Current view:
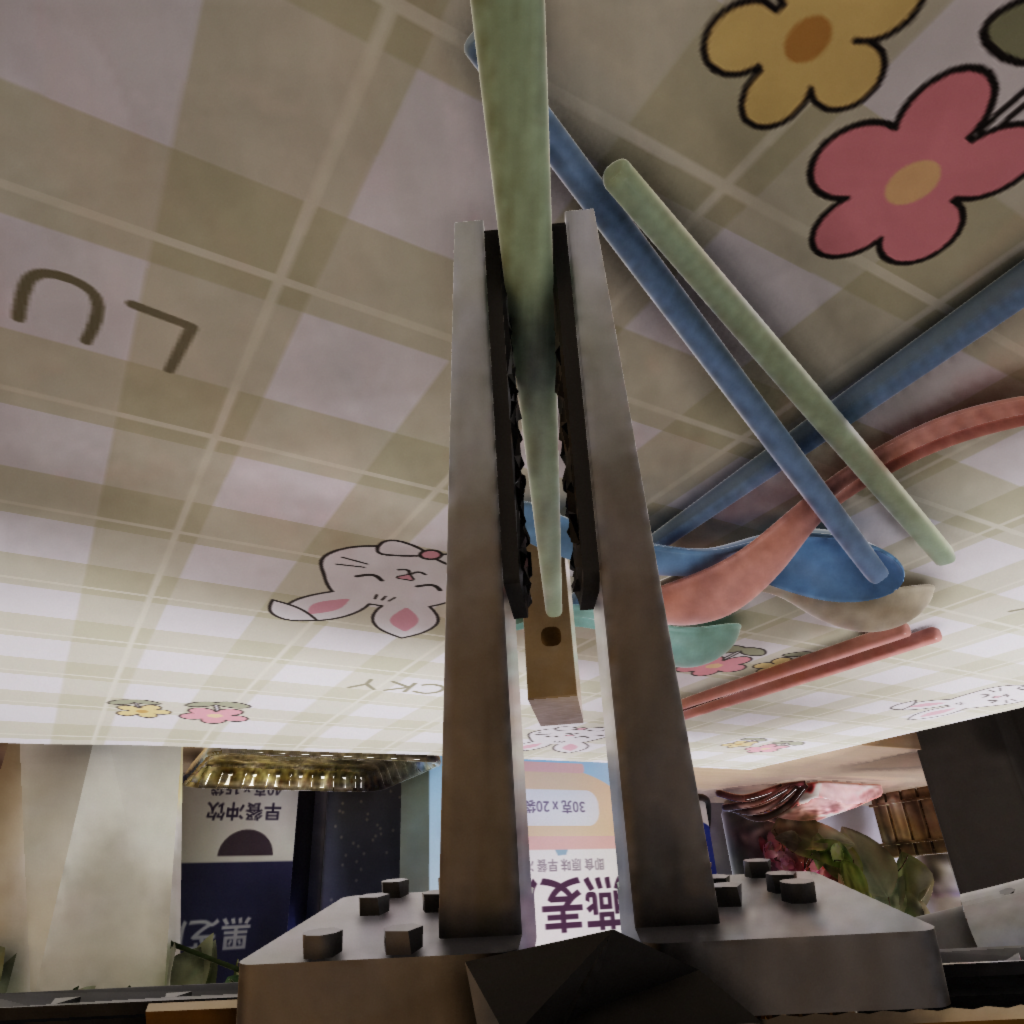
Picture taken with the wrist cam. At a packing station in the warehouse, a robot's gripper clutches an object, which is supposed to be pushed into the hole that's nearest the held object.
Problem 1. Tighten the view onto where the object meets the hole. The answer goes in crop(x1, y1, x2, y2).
crop(510, 560, 610, 660)
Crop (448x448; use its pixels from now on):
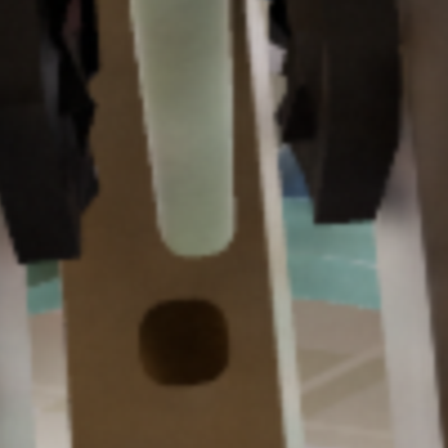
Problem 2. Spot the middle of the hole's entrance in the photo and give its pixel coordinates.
(184, 342)
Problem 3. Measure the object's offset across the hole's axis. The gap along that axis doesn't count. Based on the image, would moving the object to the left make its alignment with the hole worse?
No
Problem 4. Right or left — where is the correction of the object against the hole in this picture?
Left
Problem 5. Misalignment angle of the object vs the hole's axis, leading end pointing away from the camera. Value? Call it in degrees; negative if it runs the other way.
+1
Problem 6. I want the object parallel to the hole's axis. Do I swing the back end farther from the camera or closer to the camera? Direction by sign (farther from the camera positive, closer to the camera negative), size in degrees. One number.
+1
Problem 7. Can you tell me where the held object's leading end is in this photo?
(196, 226)
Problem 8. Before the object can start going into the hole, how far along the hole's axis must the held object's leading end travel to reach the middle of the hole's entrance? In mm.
17.7 mm
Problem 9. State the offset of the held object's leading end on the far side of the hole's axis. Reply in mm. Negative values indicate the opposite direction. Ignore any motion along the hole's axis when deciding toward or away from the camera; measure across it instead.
+1.5
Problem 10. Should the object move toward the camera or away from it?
toward
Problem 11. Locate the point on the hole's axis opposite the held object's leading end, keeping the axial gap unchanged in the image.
(160, 257)
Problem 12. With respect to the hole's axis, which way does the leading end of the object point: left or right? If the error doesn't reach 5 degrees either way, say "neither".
neither
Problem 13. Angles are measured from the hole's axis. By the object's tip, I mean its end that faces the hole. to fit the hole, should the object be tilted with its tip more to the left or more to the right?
right
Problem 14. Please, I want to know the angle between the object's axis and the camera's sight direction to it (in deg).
20
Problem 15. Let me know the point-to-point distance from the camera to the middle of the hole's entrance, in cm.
23.9 cm
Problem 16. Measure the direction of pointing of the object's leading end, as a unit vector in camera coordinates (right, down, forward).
[0.08, 0.46, 0.88]
